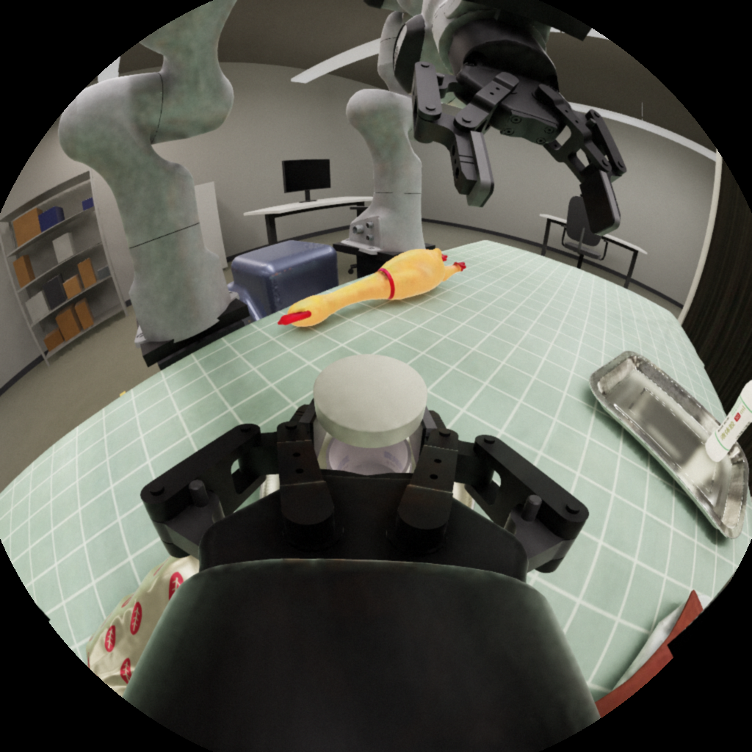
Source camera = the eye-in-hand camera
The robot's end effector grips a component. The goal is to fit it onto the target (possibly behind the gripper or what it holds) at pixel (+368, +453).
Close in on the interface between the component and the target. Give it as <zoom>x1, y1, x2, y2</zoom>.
<zoom>280, 370, 470, 560</zoom>
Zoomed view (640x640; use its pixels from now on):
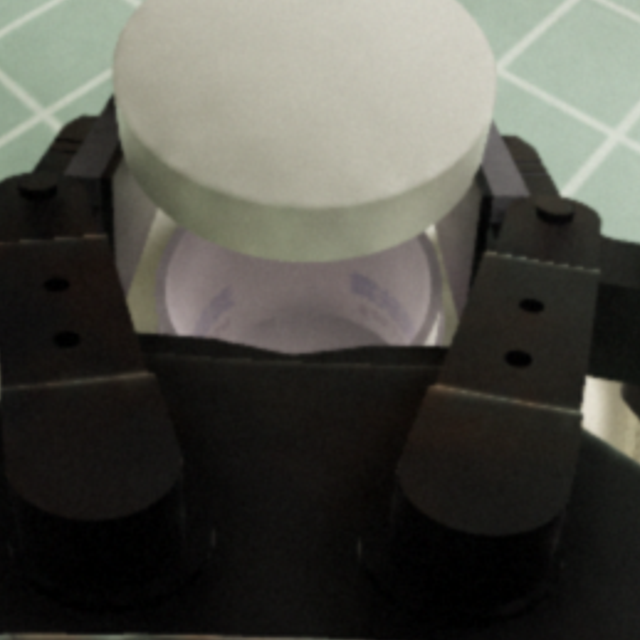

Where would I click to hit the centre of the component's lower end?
(302, 114)

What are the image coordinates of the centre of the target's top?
(297, 279)

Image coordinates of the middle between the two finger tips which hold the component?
(297, 162)

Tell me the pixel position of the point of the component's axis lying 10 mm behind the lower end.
(305, 63)

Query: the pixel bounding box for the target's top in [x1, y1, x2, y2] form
[154, 172, 442, 405]

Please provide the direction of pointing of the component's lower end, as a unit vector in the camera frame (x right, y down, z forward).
[-0.05, 0.77, 0.63]

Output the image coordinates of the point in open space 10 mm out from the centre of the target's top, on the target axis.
(296, 240)

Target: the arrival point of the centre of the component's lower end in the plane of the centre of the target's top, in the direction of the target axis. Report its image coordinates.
(306, 227)

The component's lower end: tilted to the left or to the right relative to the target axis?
Left

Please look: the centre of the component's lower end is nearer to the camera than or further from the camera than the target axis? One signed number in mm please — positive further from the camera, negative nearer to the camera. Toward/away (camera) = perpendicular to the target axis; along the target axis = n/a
10.3

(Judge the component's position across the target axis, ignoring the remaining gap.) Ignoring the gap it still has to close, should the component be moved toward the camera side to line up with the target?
Yes

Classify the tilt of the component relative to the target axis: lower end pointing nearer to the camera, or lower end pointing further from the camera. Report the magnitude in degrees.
0 degrees

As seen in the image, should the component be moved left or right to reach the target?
Left

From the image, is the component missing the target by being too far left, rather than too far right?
No

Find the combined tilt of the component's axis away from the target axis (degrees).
3
